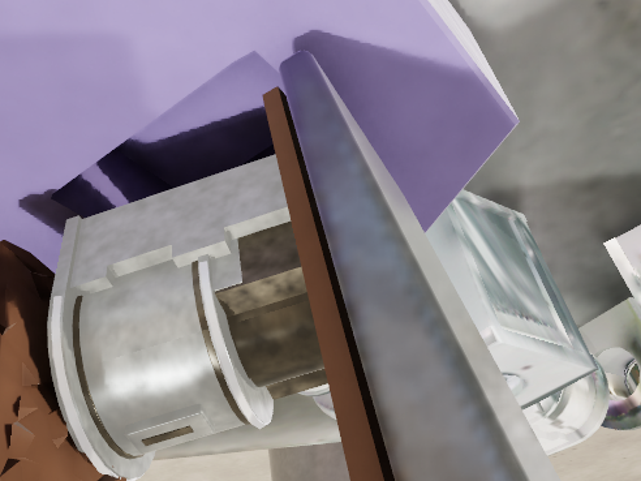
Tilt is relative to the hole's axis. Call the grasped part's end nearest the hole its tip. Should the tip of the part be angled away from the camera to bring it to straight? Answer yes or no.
no
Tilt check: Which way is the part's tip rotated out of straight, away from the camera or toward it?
The tip is rotated 11° away from the camera.
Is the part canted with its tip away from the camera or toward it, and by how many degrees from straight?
Tip away from the camera, 11°
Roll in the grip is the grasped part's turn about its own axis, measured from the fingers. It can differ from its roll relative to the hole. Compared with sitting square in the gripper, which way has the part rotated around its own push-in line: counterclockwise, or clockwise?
It has rotated clockwise, by 13 degrees.
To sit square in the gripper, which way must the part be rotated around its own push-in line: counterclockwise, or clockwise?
It must be rotated counterclockwise, by 13 degrees.
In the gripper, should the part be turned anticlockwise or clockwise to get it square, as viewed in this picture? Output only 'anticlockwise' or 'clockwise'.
anticlockwise
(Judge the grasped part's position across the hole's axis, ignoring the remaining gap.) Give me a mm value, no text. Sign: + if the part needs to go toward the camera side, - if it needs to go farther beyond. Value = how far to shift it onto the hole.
8.5
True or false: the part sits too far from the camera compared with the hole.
True
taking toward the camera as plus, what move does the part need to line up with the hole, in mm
+8.5 mm
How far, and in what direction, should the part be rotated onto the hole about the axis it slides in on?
22 degrees counterclockwise
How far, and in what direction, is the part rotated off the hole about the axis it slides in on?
22 degrees clockwise
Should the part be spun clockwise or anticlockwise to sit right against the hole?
anticlockwise
